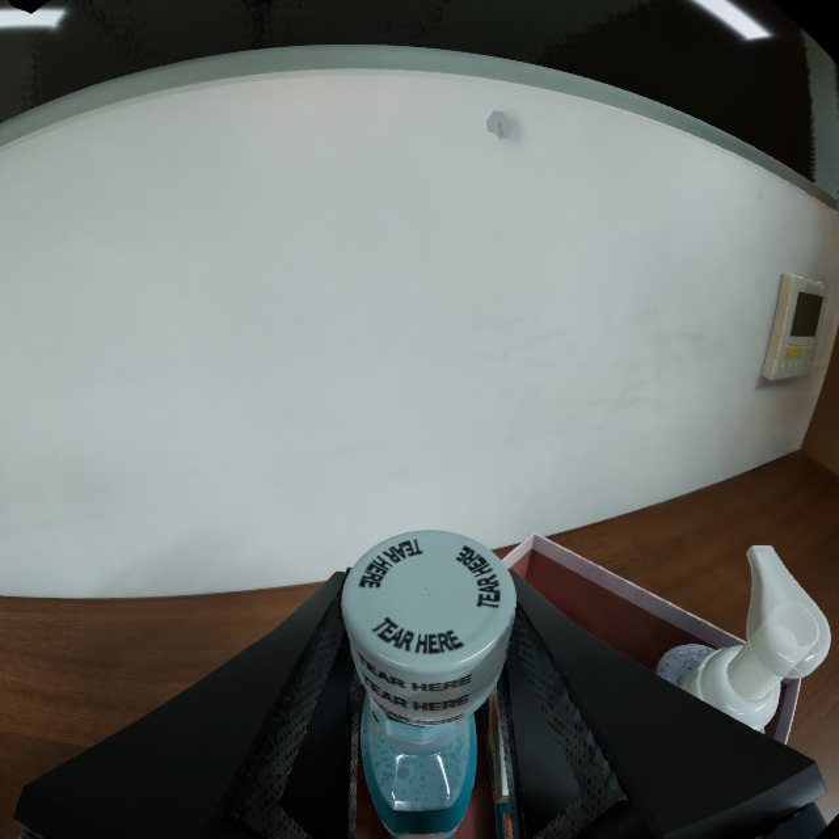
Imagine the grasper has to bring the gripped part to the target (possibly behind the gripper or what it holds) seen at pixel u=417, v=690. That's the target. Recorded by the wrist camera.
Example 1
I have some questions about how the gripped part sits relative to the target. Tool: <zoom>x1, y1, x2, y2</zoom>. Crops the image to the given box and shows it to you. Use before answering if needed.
<zoom>250, 530, 550, 830</zoom>
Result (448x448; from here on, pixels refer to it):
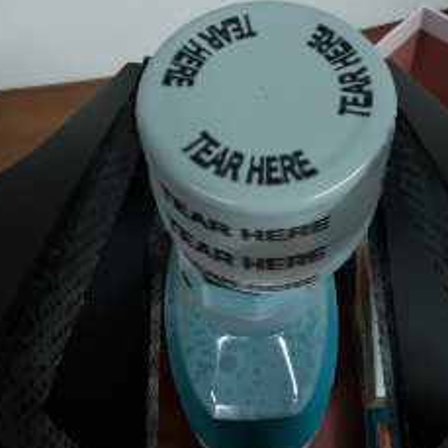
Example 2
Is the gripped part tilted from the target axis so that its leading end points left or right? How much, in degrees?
Right, 1°
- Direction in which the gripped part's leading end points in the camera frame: [0.02, 0.84, 0.55]
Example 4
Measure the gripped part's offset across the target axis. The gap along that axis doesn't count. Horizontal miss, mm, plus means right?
3 mm
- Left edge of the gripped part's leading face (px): (166,200)
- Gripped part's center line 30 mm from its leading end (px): (266,102)
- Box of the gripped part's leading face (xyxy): [166, 119, 369, 294]
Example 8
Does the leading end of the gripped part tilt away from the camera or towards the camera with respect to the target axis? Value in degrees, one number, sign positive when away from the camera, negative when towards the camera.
6
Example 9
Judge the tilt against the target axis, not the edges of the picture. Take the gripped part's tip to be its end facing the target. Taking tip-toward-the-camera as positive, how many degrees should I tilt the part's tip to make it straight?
6 degrees
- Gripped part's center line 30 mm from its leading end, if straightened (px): (269,83)
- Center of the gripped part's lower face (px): (267,201)
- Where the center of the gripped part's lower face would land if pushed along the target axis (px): (266,255)
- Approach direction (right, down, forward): [0.01, 0.89, 0.46]
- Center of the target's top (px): (249,240)
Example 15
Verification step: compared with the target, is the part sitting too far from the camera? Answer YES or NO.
NO
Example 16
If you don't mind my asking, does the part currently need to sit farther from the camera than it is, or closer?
farther
